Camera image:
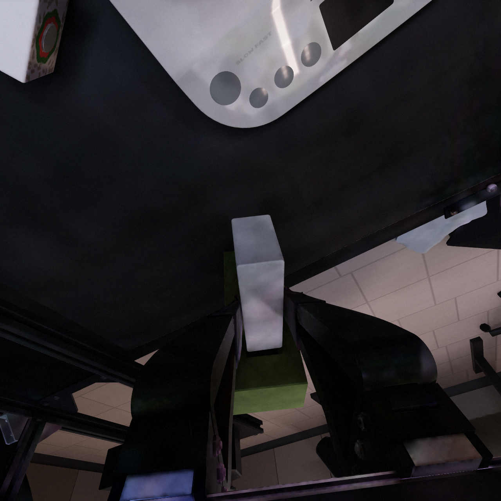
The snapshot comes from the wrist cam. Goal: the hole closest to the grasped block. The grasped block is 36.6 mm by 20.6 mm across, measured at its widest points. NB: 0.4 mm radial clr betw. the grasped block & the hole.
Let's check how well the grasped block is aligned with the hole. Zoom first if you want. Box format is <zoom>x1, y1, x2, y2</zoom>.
<zoom>180, 190, 380, 390</zoom>
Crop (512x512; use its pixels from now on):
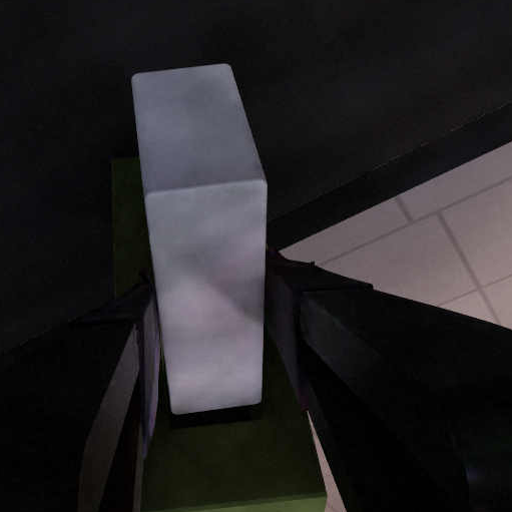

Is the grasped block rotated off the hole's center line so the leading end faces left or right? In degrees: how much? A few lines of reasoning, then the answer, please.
Leading end at (205,342)
50 mm back along its center line: (196,193)
If it were straight, that would be at (199,197)
The difference has a component of 2.9 px left
At about 5.02 px/mm, that's 2.9 / 5.02 = 0.6 mm
Its rear end leans asin(0.6 / 50) = 1° that way, so its leading end points right
So: Right, 1°

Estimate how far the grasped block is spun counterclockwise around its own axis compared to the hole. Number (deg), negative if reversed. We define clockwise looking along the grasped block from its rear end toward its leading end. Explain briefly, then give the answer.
Across its leading end, its midline runs from (164,347) to (247,336)
Matched to the hole, that would run from (164,347) to (247,337)
So it's rolled about 2° counterclockwise
So: 2

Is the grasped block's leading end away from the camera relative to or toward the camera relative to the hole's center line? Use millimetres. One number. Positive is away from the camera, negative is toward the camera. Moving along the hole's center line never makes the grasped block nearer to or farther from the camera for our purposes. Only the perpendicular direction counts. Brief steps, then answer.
Leading end at (205,342), hole at (205,352)
Gap along the axis ≈ 1.0 mm
Pushed straight in, it lands at (205,344)
Its miss has a component of 7.4 px away from the camera
Scale that way ≈ 3.53 px/mm
Offset = 7.4 / 3.53 = 2.1 mm
So: 2.1

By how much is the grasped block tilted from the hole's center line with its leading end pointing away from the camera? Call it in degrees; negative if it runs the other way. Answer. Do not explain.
-1

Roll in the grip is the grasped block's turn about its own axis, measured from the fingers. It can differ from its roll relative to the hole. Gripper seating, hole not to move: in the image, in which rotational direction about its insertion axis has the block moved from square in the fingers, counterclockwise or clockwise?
Counterclockwise

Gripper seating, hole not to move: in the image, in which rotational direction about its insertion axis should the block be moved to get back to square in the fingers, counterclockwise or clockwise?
Clockwise
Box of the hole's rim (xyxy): [157, 287, 262, 429]
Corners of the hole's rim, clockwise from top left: (157,295), (237,287), (262,419), (167,429)
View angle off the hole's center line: 33°
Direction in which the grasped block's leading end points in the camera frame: [0.06, 0.76, 0.64]
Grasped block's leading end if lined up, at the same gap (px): (205,349)
